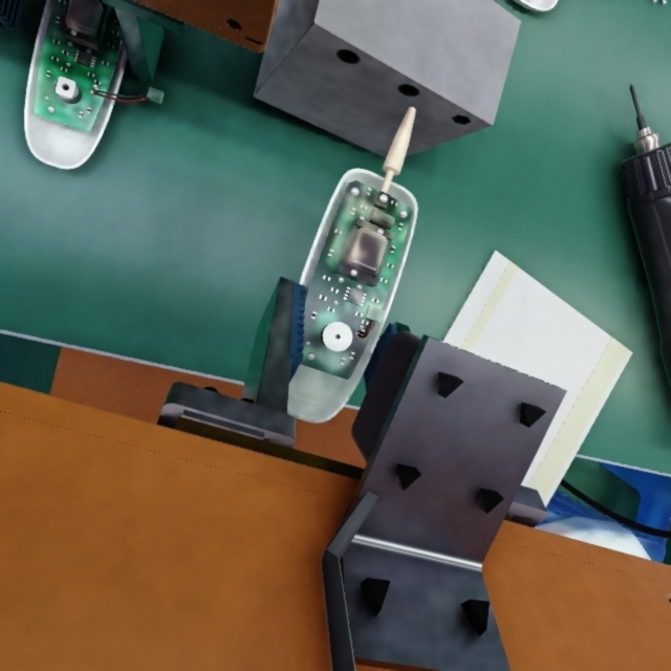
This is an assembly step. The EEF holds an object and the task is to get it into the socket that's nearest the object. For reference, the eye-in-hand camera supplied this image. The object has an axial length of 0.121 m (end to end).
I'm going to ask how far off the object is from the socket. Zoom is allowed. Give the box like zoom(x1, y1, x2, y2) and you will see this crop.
zoom(320, 0, 490, 170)
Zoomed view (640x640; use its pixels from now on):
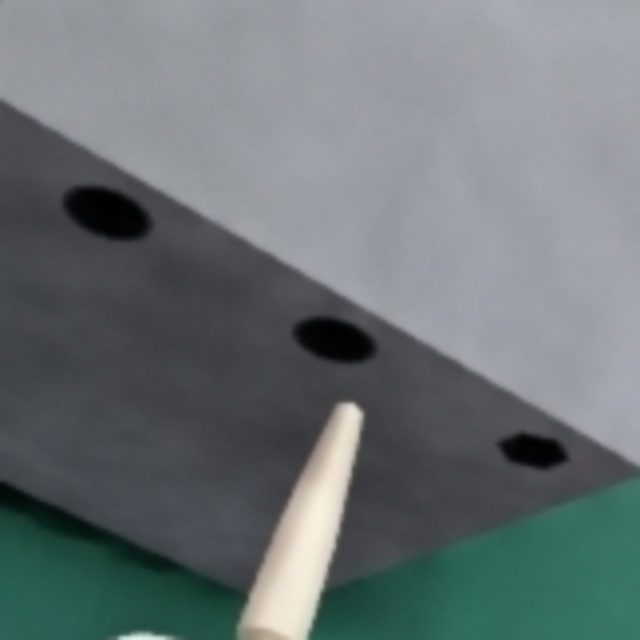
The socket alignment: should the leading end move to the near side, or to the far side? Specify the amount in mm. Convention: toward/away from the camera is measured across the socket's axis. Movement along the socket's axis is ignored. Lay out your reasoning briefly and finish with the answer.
Leading end at (349, 411), socket at (334, 340)
Gap along the axis ≈ 9.1 mm
Pushed straight in, it lands at (373, 319)
Its miss has a component of 29.8 px to the near side
Scale that way ≈ 5.29 px/mm
Offset = 29.8 / 5.29 = 5.6 mm
=> Far side, 5.6 mm
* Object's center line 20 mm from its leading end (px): (283, 600)
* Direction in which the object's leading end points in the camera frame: [0.33, -0.94, 0.04]
